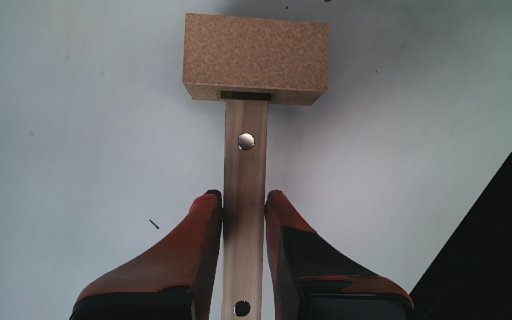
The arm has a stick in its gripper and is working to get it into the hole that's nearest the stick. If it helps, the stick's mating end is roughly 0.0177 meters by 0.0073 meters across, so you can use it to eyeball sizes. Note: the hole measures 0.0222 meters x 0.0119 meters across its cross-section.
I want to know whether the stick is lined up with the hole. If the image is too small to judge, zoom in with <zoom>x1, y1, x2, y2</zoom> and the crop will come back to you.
<zoom>140, 70, 320, 250</zoom>
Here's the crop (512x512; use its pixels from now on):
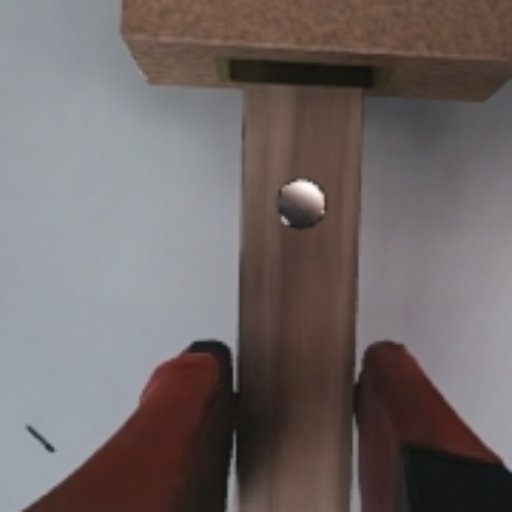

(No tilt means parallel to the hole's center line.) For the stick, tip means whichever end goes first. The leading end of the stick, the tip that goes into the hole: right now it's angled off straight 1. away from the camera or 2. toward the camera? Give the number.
2

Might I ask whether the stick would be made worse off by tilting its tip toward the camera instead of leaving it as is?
Yes

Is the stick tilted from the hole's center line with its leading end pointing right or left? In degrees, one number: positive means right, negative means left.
-0.5

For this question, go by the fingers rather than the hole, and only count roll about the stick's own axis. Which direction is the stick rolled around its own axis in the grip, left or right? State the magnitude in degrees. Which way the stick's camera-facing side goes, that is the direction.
right, 7.5°

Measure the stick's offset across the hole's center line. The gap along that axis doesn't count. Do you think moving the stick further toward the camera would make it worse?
No

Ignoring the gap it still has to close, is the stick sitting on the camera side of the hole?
No

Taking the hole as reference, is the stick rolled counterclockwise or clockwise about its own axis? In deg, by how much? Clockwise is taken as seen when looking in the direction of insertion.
clockwise, 5.7°

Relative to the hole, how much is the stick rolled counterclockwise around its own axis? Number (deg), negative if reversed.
-5.7

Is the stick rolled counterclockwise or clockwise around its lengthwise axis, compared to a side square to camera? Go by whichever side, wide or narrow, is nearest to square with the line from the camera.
clockwise

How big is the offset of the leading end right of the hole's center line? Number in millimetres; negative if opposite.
-0.1
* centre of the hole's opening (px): (303, 74)
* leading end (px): (302, 86)
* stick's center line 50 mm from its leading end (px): (294, 409)
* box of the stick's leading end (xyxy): [242, 80, 364, 92]
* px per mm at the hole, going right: 6.8
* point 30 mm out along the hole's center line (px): (296, 277)
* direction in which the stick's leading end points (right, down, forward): [0.03, -1.00, -0.08]
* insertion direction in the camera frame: [0.03, -1.00, 0.05]

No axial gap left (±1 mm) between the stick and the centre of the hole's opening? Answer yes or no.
yes
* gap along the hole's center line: 0.9 mm
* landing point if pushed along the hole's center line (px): (302, 80)
